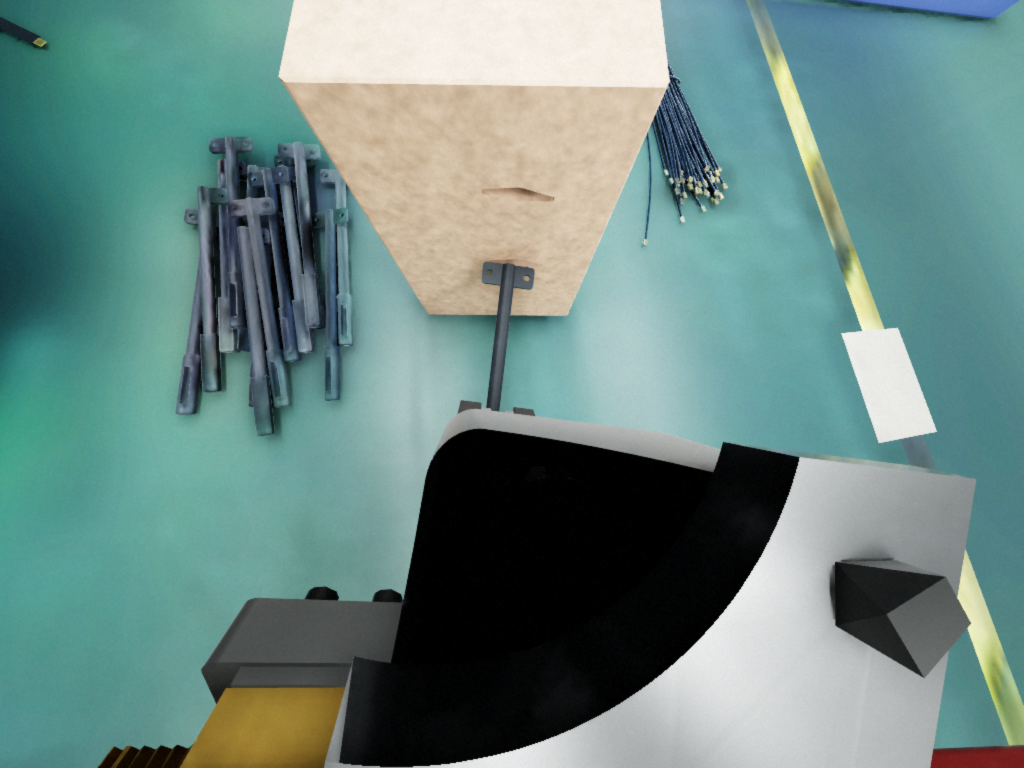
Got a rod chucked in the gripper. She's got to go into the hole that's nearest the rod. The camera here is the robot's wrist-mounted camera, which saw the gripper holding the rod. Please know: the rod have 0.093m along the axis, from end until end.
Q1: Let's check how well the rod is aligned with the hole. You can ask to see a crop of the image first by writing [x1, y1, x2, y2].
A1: [390, 200, 660, 470]
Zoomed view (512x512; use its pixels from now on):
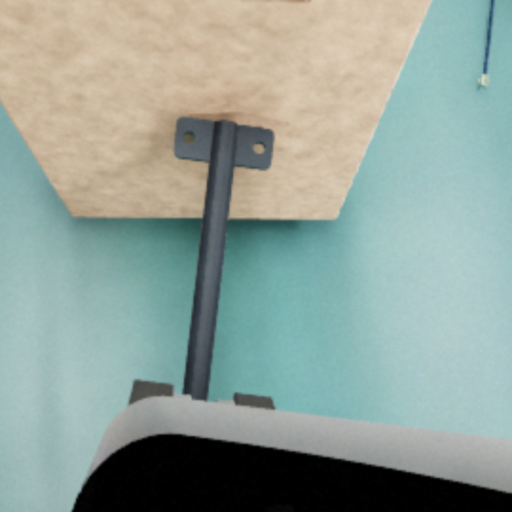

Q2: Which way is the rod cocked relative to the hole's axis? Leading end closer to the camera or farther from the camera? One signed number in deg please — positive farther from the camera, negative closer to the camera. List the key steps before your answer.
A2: If it were straight, the rod would be seen about 57° from end-on
It's seen about 69° from end-on
Its rear end leans 69 - 57 = 12° farther from the camera, so its leading end points closer to the camera
Final answer: -12

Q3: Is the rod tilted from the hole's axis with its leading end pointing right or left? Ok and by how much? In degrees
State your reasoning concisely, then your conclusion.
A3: Leading end at [226, 123]
50 mm back along its center line: [195, 394]
If it were straight, that would be at [223, 394]
The difference has a component of 30.0 px left
At about 5.72 px/mm, that's 30.0 / 5.72 = 5.2 mm
Its rear end leans asin(5.2 / 50) = 6° that way, so its leading end points right
Final answer: 6° right

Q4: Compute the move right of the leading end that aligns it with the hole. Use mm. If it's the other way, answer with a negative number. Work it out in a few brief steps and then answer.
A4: Leading end at [226, 123], hole at [239, 119]
Gap along the axis ≈ 2.2 mm
Pushed straight in, it lands at [226, 112]
Its miss has a component of 12.6 px left
Scale that way ≈ 5.38 px/mm
Offset = 12.6 / 5.38 = 2.3 mm
Final answer: 2.3

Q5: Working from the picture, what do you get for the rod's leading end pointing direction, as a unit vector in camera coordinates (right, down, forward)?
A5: [0.11, -0.99, 0.00]

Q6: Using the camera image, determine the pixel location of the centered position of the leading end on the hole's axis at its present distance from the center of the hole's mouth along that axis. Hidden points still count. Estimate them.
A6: [239, 129]

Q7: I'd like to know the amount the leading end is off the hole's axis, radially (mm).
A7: 3.1
